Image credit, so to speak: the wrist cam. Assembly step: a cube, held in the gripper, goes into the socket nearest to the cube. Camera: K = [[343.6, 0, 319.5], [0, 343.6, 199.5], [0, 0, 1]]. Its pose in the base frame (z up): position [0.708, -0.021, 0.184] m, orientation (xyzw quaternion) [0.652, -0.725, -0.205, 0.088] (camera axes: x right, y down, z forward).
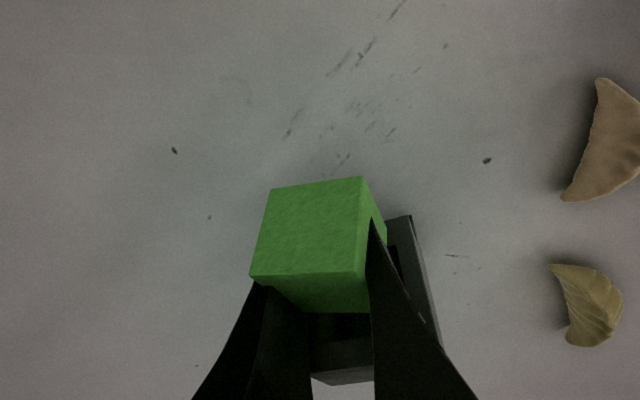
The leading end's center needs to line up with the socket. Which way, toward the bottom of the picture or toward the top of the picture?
Down

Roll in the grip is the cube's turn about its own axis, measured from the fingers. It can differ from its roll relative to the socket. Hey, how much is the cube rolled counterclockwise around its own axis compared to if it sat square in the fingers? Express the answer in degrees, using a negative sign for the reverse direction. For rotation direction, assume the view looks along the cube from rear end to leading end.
-10

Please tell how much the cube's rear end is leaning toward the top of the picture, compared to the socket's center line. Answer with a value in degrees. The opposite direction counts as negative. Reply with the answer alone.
+1

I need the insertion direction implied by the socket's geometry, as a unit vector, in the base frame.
[-0.85, -0.19, -0.50]

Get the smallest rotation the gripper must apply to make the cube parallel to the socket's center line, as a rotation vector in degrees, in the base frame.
[0, -1, 0]

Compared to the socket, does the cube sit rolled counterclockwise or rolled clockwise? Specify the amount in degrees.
Clockwise, 10°

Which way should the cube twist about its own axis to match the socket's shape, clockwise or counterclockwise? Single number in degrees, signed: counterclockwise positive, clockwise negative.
+10

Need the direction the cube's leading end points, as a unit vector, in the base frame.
[-0.86, -0.19, -0.48]

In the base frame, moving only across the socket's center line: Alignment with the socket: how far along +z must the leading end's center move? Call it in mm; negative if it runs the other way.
+4.6

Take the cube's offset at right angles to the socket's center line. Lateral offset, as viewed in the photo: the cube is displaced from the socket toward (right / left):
Left

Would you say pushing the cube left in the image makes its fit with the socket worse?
Yes

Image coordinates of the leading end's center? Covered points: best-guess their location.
(342, 269)

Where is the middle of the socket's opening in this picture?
(359, 291)

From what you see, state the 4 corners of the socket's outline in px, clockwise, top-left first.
(316, 262), (396, 244), (413, 328), (320, 343)

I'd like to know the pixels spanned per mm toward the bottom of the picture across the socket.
2.5

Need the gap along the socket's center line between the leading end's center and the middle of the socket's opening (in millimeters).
11.1 mm

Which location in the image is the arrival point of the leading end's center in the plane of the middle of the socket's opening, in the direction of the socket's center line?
(351, 280)
